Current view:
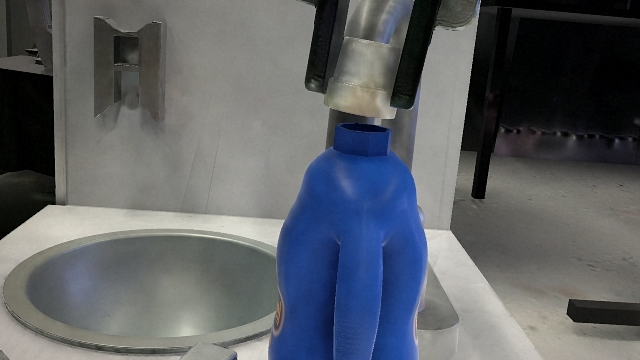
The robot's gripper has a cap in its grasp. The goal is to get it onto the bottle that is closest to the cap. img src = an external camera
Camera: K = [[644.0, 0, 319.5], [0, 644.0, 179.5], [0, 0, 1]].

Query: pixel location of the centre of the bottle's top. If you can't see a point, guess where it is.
(363, 127)
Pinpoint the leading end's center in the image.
(358, 111)
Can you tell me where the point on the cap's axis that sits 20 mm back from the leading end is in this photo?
(370, 52)
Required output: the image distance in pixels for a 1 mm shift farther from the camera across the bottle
0.4
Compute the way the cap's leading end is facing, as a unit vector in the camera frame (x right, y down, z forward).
[-0.19, 0.95, 0.24]
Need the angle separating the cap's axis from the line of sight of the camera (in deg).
83°
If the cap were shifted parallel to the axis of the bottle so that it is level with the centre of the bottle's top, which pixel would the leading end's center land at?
(357, 126)
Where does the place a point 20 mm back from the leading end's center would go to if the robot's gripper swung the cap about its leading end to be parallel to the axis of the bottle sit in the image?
(364, 51)
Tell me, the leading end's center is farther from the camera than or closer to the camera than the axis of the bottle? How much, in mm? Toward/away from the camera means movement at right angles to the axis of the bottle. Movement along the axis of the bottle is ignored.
Can't tell exactly from this view: probably between 7 mm closer and 3 mm farther. I'd look again from closer, or from another side.
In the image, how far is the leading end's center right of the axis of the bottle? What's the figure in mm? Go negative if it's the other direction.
-2
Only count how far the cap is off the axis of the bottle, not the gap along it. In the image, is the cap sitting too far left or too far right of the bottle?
Left
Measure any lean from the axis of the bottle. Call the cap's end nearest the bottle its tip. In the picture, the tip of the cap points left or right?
left
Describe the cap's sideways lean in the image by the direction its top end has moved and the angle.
Right, 6°
